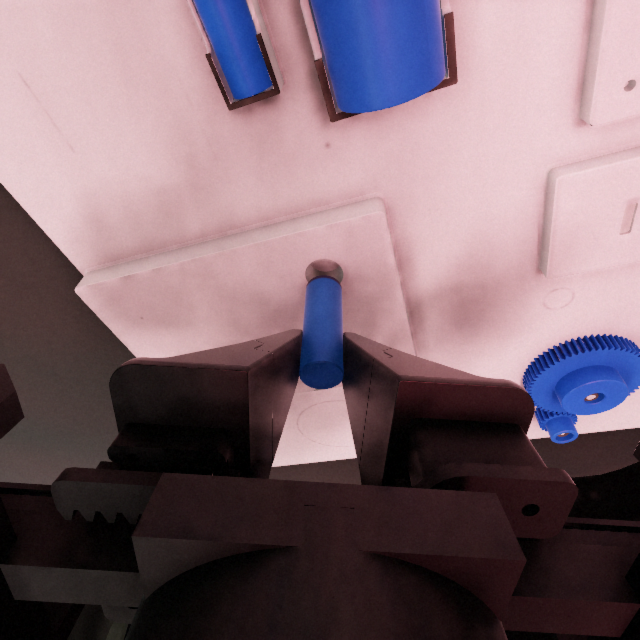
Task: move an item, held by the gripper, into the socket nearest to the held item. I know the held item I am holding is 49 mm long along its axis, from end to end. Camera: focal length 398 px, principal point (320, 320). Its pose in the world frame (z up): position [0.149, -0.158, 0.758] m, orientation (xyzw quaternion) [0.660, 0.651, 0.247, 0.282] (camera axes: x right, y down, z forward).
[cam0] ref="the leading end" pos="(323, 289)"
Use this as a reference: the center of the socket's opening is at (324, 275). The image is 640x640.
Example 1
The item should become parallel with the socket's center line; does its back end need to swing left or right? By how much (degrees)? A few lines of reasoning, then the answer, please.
Leading end at (323, 289)
30 mm back along its center line: (322, 337)
If it were straight, that would be at (321, 337)
The difference has a component of 1.5 px right
At about 2.56 px/mm, that's 1.5 / 2.56 = 0.6 mm
Its back end leans asin(0.6 / 30) = 1° that way, so its leading end points left
Answer: left, 1 deg

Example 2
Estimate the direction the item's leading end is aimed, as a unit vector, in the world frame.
[0.01, -0.02, -1.00]

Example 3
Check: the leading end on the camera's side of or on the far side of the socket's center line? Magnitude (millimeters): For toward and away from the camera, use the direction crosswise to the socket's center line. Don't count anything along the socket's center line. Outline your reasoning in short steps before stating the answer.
Leading end at (323, 289), socket at (324, 275)
Gap along the axis ≈ 3.9 mm
Pushed straight in, it lands at (324, 283)
Its miss has a component of 8.5 px away from the camera
Scale that way ≈ 1.77 px/mm
Offset = 8.5 / 1.77 = 4.8 mm
Answer: far side, 4.8 mm

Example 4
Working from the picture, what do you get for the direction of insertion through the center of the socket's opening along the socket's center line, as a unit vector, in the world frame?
[0.00, 0.00, -1.00]

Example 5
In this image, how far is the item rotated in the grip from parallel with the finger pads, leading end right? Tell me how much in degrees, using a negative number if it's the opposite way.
-1

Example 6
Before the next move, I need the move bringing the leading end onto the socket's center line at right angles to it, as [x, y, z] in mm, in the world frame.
[-4.8, 0.2, 0.0]
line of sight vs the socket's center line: 38 deg
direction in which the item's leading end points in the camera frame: [0.02, -0.69, 0.73]
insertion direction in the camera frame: [0.04, -0.69, 0.72]
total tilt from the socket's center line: 1 deg
